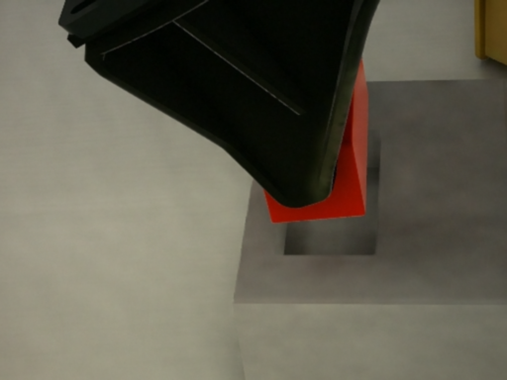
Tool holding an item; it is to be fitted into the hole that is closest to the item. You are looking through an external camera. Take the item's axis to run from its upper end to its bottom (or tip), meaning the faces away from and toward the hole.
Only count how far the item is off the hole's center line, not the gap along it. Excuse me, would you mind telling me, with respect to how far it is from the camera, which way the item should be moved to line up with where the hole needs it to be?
Farther from the camera

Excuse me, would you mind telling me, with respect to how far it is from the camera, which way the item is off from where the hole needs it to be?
Too near the camera

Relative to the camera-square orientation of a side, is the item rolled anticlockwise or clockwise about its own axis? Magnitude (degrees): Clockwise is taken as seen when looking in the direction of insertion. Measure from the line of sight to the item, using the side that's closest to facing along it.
clockwise, 10°

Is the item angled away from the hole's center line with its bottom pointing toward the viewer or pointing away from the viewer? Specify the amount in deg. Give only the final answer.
toward, 1°

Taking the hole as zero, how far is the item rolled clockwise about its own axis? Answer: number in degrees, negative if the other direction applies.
-1
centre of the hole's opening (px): (330, 189)
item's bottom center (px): (322, 157)
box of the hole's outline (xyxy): [273, 129, 381, 254]
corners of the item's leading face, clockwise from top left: (283, 105), (368, 96), (365, 216), (271, 224)
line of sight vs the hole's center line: 48°
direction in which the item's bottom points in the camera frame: [0.19, 0.73, 0.65]
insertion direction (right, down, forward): [0.11, 0.74, 0.67]

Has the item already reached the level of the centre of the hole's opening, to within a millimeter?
no
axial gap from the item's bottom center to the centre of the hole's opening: 19.4 mm
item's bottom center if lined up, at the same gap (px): (325, 138)
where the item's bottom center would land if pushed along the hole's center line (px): (327, 209)
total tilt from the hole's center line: 5°
